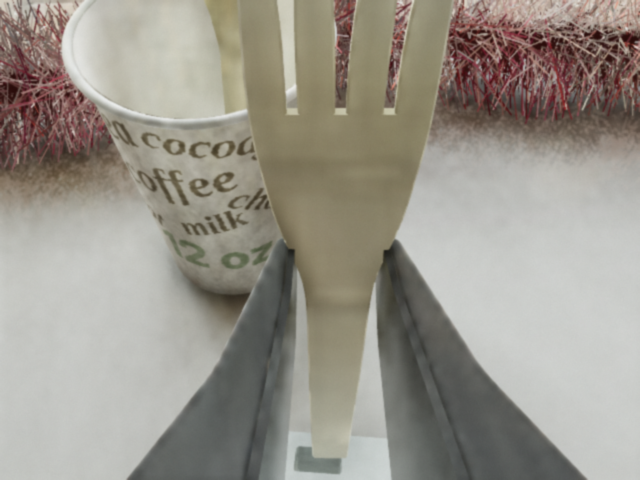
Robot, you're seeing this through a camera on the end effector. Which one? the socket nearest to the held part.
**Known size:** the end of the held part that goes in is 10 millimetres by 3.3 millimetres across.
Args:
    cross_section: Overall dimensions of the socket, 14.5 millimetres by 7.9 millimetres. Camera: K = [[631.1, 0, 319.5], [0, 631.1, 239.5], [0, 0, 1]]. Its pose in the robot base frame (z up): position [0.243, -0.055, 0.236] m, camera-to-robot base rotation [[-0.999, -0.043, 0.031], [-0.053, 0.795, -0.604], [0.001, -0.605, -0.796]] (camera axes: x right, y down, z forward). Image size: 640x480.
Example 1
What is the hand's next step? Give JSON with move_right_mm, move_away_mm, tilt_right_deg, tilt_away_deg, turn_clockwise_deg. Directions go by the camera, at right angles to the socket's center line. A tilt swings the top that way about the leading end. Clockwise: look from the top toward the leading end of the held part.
{"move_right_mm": -3.4, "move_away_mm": 4.5, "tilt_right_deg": 0, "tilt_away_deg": 2, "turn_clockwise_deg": 4}
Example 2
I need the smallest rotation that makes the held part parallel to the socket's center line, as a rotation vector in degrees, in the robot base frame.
[2, 0, 0]
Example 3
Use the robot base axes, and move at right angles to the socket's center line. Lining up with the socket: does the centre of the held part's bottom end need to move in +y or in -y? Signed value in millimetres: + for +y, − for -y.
-4
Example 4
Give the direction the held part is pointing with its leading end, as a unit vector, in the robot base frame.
[0.00, -0.03, -1.00]
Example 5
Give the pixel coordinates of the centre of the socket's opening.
(318, 459)
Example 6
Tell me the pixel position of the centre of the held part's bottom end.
(330, 452)
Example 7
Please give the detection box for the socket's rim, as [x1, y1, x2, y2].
[293, 445, 342, 474]
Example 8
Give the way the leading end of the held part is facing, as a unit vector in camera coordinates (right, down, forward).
[0.00, 0.58, 0.82]
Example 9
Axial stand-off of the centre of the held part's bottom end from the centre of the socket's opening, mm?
20 mm
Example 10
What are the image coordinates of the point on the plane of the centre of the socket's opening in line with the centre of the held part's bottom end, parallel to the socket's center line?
(329, 475)
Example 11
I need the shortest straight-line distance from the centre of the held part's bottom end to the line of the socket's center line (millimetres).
6 mm
